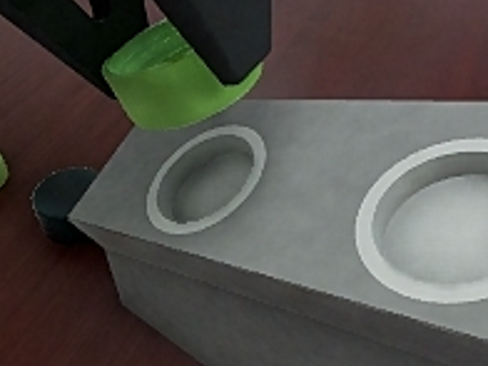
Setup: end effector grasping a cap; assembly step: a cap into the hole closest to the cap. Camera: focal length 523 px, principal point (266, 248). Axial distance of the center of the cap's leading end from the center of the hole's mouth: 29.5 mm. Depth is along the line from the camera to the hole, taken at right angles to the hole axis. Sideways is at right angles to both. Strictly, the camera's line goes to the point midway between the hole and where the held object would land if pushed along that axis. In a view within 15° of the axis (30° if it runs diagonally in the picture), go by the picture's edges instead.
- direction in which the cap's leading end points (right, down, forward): [0.36, 0.70, 0.61]
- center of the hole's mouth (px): (203, 176)
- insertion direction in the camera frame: [0.47, 0.54, 0.70]
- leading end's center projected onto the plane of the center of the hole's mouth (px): (264, 181)

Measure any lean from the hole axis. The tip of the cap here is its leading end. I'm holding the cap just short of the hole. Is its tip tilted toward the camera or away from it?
Toward the camera.

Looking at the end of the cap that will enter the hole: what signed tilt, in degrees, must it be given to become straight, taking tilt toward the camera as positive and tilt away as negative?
-7°
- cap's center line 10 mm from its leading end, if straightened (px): (170, 55)

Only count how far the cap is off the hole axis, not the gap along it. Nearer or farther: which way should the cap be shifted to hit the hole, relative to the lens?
Farther

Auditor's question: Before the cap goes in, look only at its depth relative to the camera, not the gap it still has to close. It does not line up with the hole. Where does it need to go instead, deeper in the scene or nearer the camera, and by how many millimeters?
Deeper in the scene, 18 mm

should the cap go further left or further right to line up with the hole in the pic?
further left

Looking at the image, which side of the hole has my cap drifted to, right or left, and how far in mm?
Right, 12 mm
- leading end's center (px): (198, 93)

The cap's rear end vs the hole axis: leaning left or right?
right

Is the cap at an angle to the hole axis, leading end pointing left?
yes
